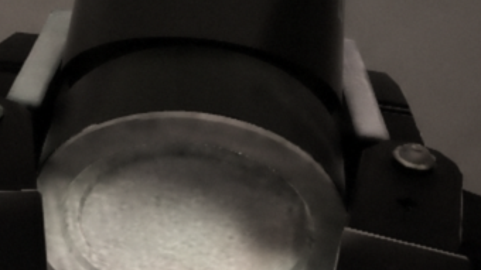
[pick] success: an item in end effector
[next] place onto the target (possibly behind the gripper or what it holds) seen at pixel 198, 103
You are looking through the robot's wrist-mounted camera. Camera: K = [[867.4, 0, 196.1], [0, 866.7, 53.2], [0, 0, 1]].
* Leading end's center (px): (193, 160)
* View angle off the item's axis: 46 degrees
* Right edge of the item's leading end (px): (340, 178)

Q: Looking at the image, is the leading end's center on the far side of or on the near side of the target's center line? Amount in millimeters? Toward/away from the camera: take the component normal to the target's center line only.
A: Near side, 1 mm
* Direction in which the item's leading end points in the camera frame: [0.08, -0.63, 0.78]
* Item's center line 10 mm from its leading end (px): (187, 215)
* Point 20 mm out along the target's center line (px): (181, 240)

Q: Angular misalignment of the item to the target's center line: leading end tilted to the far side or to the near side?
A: Far side

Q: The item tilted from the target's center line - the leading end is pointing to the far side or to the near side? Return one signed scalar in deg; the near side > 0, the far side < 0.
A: -24
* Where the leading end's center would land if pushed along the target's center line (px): (200, 102)
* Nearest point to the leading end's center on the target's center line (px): (191, 161)
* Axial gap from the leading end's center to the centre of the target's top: 9 mm
